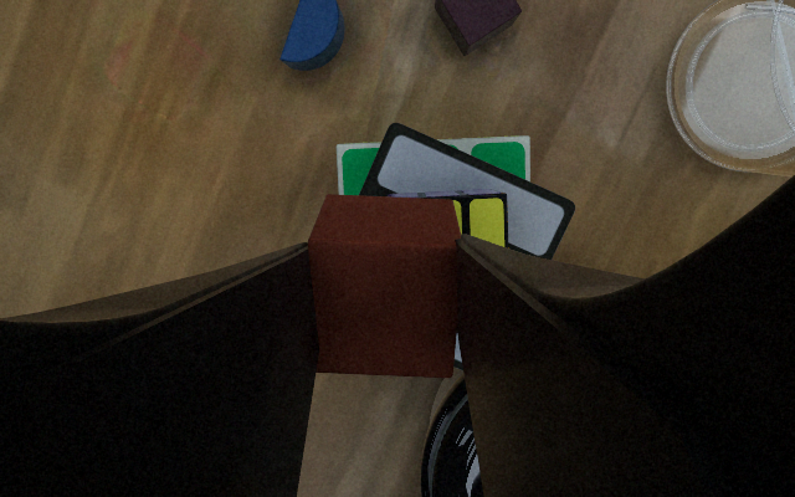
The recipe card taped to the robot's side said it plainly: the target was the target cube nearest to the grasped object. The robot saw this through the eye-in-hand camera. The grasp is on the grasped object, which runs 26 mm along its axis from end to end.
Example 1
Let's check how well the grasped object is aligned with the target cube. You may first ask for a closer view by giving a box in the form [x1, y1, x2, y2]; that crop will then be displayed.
[150, 0, 570, 420]
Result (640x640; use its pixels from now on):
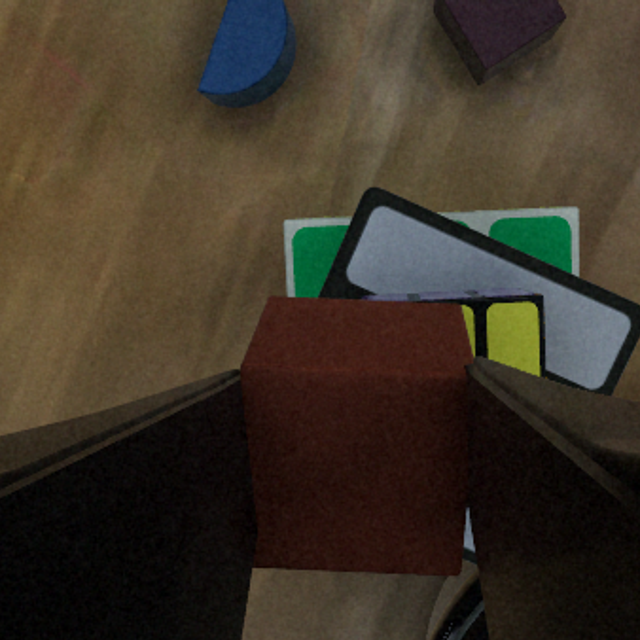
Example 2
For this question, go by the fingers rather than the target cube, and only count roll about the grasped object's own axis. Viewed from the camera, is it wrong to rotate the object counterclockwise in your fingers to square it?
No
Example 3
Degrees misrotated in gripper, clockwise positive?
+6°
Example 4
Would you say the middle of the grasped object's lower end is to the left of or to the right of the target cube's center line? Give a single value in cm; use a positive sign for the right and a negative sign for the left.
-1.29
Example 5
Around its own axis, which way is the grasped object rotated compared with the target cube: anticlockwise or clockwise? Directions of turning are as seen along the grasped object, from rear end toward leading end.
clockwise
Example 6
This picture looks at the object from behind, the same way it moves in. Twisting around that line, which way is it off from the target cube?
Clockwise.
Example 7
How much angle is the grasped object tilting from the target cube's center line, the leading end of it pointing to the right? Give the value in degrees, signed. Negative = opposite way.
-1
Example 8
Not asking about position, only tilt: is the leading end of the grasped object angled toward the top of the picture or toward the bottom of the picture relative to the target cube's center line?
up
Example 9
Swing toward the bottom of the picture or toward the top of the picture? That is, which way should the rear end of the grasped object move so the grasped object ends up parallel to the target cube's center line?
up
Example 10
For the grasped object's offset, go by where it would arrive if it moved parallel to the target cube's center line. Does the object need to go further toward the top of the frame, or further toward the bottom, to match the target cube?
Further toward the bottom
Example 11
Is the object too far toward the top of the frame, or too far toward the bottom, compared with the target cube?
Too far toward the top
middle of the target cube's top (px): (451,395)
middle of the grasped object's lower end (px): (361,388)
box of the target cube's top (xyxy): [350, 294, 550, 493]
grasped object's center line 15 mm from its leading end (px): (358,435)
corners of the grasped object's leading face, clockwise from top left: (267,294), (462,302), (448,475), (267,468)
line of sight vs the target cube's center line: 9°
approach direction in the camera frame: [0.02, -0.13, 0.99]
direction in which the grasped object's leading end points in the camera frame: [0.01, -0.37, 0.93]
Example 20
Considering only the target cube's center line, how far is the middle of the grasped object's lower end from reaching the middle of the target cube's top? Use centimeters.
Can't tell exactly when looking along the axis: probably 0.10 to 1.70 cm. A side view would help.
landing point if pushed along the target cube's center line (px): (364,376)
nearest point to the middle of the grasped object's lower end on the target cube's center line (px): (456,408)
